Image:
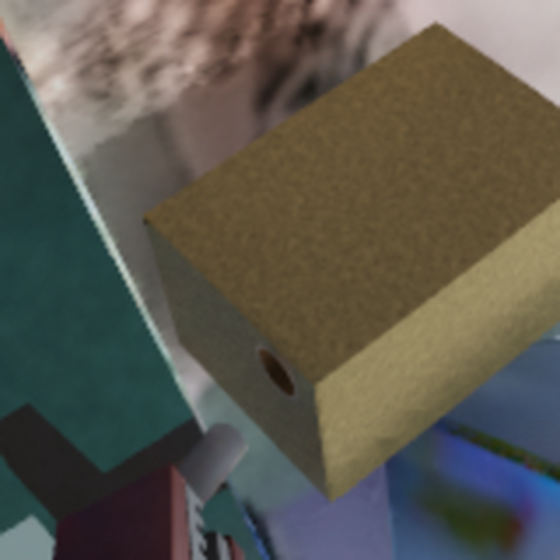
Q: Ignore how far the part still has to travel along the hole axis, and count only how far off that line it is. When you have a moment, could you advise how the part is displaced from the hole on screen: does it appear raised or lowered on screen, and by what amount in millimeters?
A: Lowered, 3.3 mm
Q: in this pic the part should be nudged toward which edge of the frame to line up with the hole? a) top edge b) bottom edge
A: a
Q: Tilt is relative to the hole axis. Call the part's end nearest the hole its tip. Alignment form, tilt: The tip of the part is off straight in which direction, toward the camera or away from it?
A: The tip is off straight by 7° away from the camera.
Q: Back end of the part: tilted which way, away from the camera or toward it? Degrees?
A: Toward the camera, 7°
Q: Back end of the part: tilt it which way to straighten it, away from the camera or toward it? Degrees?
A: Away from the camera, 7°
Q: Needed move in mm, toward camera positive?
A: 3.5 mm
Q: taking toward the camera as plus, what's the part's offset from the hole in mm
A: -3.5 mm
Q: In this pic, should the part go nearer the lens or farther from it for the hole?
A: Nearer
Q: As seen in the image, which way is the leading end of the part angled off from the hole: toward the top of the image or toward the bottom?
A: top
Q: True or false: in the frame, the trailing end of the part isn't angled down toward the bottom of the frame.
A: False
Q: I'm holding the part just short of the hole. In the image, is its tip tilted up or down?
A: Up
